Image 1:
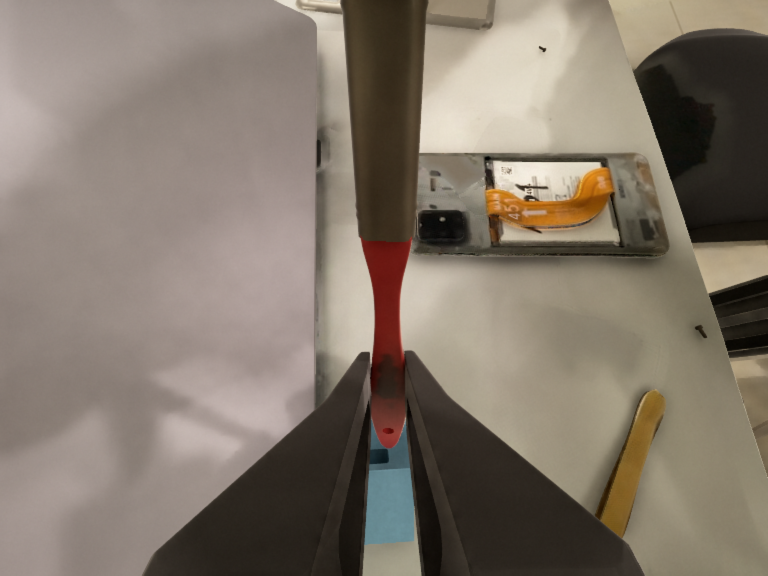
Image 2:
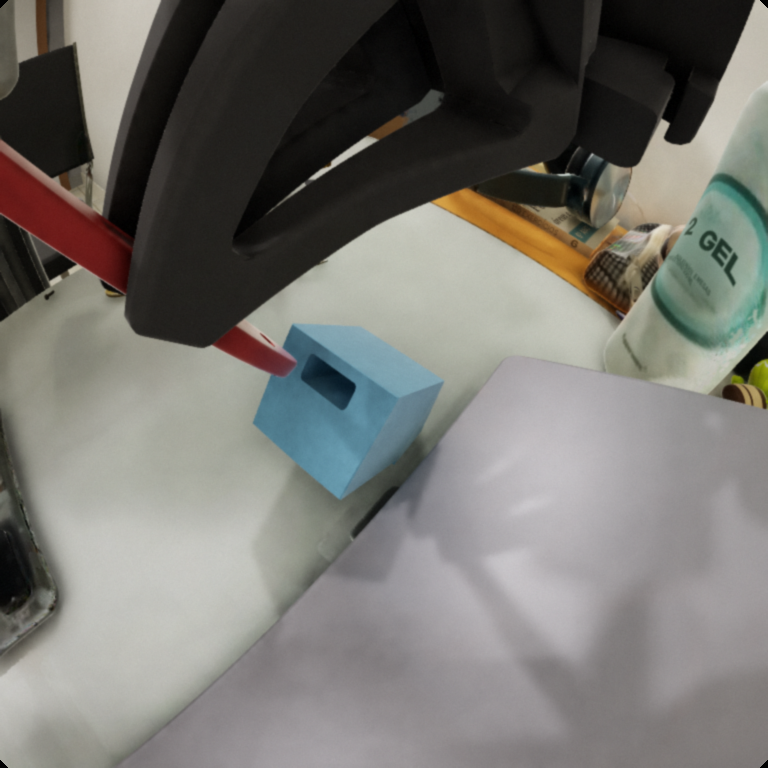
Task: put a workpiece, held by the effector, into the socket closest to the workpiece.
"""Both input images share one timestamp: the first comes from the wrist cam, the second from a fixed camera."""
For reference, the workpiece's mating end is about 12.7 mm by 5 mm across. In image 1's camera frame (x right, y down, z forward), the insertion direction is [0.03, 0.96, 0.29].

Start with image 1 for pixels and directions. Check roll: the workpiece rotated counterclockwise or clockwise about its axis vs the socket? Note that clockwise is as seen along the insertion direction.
Clockwise

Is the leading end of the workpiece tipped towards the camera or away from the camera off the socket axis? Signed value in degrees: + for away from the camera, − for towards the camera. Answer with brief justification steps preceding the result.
If it were straight, the workpiece would be seen about 49° from end-on
It's seen about 26° from end-on
Its rear end leans 49 - 26 = 23° towards the camera, so its leading end points away from the camera
So: 23

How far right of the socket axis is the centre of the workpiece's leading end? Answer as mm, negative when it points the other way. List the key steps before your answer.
Leading end at (388, 443), socket at (369, 456)
Gap along the axis ≈ 5.7 mm
Pushed straight in, it lands at (389, 454)
Its miss has a component of 20.1 px right
Scale that way ≈ 2.51 px/mm
Offset = 20.1 / 2.51 = 8.0 mm
So: 8.0
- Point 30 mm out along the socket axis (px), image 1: (365, 391)
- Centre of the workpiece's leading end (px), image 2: (289, 367)
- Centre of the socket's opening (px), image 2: (327, 381)
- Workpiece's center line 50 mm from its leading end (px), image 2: (133, 268)
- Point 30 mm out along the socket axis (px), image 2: (235, 399)
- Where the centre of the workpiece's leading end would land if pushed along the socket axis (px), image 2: (303, 365)
